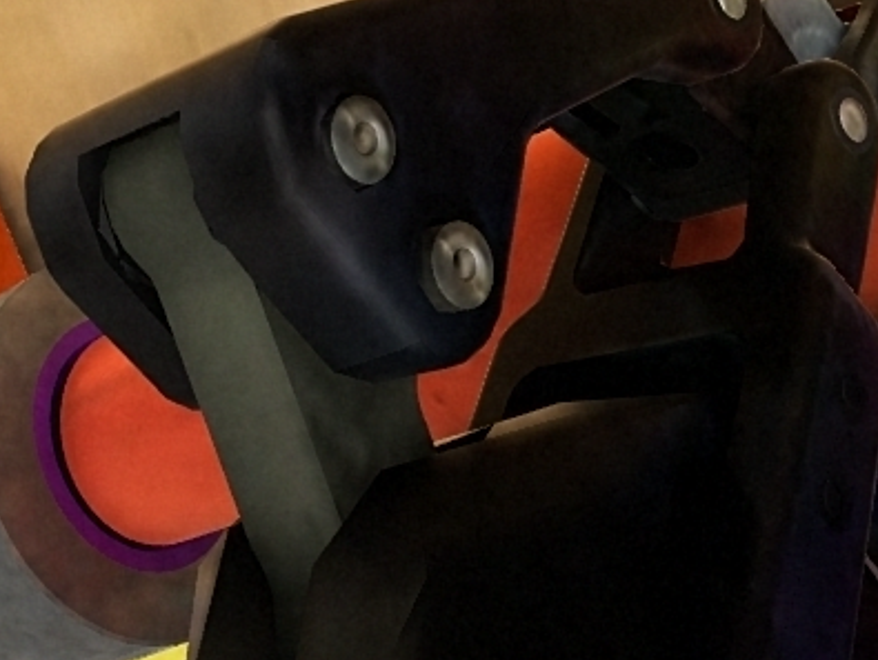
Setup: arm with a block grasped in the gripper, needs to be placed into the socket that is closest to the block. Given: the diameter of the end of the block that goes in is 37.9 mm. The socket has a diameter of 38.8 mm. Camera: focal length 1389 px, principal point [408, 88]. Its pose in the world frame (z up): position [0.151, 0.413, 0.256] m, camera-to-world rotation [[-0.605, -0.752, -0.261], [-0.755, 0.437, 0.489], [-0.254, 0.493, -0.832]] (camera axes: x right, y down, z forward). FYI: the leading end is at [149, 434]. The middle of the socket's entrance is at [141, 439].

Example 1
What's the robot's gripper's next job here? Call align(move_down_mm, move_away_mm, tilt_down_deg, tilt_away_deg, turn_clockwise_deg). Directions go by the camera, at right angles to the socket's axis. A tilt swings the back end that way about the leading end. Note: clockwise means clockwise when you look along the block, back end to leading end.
align(0.2, 0.2, -3, 4, 0)
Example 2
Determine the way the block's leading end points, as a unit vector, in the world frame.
[0.02, 1.00, -0.08]
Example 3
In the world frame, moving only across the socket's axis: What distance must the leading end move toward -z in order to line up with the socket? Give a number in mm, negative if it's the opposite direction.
+0.1
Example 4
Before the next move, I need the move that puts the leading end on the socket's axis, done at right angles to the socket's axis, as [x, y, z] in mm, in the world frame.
[-0.2, 0.0, -0.1]
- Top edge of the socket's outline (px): [97, 335]
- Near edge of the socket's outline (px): [61, 477]
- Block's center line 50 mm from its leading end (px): [358, 353]
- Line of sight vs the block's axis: 42°
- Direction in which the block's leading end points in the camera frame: [-0.74, 0.38, 0.55]
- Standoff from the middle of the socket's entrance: 2.3 mm
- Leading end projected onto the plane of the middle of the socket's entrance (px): [140, 438]
